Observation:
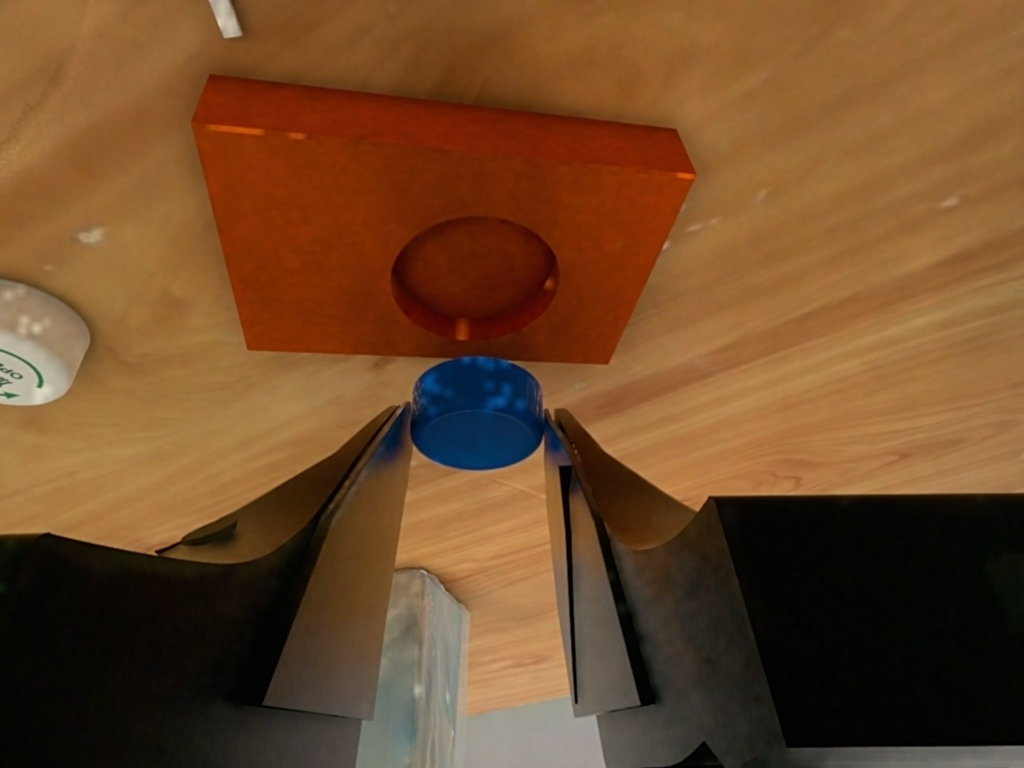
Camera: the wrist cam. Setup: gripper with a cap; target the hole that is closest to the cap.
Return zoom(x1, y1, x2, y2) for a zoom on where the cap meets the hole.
zoom(330, 190, 660, 520)
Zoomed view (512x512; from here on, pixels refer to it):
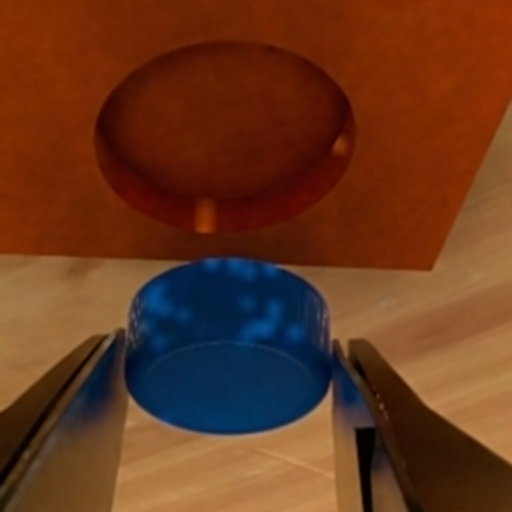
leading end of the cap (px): (229, 321)
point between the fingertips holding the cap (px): (228, 326)
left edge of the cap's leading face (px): (128, 323)
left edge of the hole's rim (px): (95, 155)
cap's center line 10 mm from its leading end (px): (228, 378)
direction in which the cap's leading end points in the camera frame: [-0.02, -0.80, 0.60]
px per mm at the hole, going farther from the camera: 5.3
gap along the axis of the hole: 12.5 mm
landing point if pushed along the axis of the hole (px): (224, 257)

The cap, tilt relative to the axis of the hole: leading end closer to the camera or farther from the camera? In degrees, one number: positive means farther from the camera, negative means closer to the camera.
0

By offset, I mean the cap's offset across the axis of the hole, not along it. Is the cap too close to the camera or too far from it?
Too far

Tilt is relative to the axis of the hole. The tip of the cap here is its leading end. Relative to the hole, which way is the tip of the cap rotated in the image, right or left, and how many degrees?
Right, 4 degrees

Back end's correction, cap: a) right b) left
a
